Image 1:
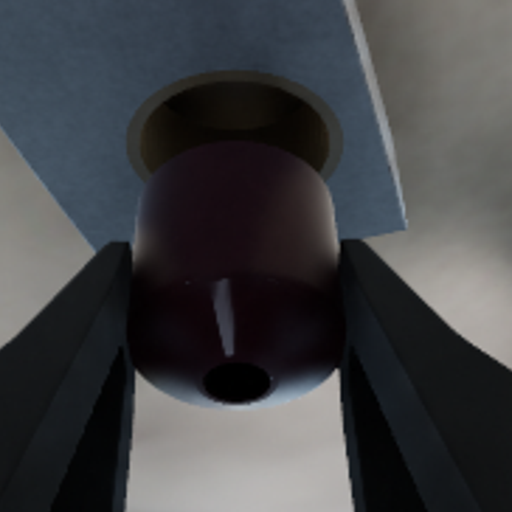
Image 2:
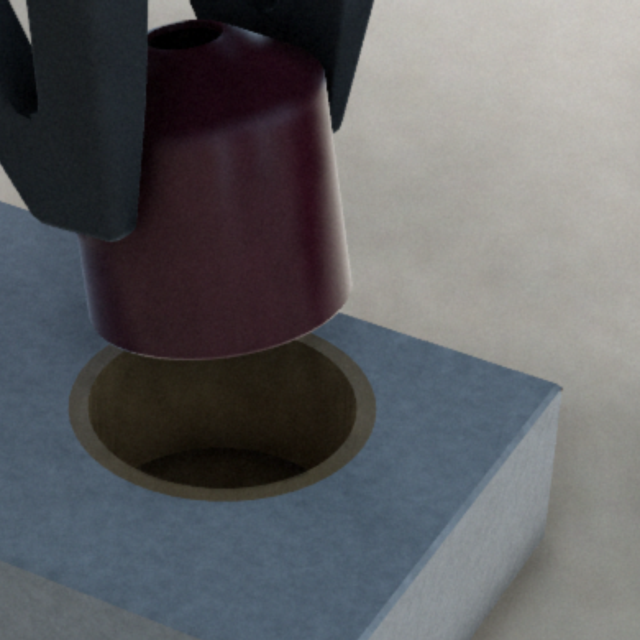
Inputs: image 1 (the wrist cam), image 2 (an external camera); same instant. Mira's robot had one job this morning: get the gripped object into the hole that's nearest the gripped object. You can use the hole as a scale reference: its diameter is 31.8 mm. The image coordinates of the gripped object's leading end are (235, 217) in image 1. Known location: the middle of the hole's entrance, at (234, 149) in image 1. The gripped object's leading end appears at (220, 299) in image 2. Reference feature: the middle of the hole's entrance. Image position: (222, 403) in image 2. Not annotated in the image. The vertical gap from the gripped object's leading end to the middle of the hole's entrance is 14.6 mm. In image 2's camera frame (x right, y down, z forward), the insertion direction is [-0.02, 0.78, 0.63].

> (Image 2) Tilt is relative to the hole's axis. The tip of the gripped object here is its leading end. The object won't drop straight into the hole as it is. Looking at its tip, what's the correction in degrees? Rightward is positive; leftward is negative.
-8°
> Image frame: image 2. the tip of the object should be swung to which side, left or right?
left
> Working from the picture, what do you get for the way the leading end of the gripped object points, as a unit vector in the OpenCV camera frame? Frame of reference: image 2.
[0.12, 0.86, 0.50]
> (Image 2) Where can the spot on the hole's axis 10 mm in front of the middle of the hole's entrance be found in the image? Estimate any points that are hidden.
(223, 334)
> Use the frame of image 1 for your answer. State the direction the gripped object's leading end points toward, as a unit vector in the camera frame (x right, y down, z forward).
[-0.02, -0.53, 0.85]
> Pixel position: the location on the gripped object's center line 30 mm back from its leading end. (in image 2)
(185, 50)
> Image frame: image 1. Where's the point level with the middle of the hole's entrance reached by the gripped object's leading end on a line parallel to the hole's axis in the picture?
(235, 147)
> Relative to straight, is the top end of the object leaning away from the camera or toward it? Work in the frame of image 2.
It leans 9 degrees away from the camera.
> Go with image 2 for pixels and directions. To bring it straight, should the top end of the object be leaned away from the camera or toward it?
Lean it 9 degrees toward the camera.
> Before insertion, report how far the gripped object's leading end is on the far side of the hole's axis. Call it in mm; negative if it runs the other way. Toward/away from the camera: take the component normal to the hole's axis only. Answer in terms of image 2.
0
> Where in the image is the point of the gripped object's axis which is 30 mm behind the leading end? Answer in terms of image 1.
(236, 372)
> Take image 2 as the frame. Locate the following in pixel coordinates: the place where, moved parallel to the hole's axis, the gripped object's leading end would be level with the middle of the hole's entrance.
(219, 401)
